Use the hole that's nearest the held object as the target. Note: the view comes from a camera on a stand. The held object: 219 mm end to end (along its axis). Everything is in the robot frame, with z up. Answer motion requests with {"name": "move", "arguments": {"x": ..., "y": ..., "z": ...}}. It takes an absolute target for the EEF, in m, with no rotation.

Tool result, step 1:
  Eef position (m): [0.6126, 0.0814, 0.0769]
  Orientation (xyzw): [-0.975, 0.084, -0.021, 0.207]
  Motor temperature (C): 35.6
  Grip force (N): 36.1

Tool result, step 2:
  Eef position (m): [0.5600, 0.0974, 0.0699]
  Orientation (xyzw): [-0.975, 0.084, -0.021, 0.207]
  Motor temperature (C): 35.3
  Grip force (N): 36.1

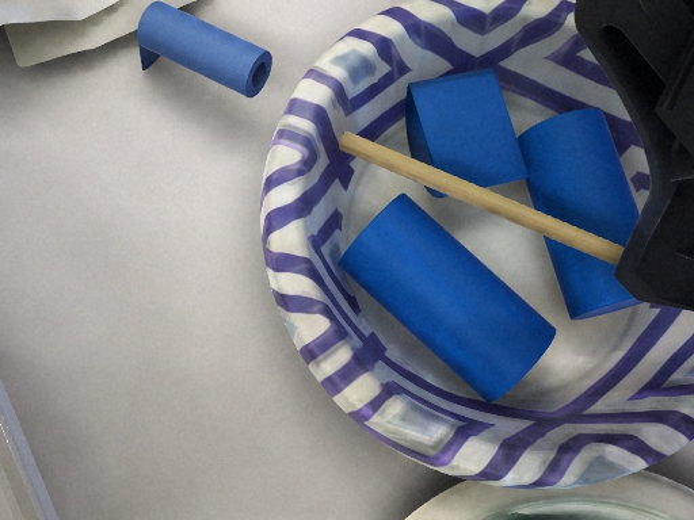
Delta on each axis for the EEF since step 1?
[-0.0526, 0.0160, -0.0070]
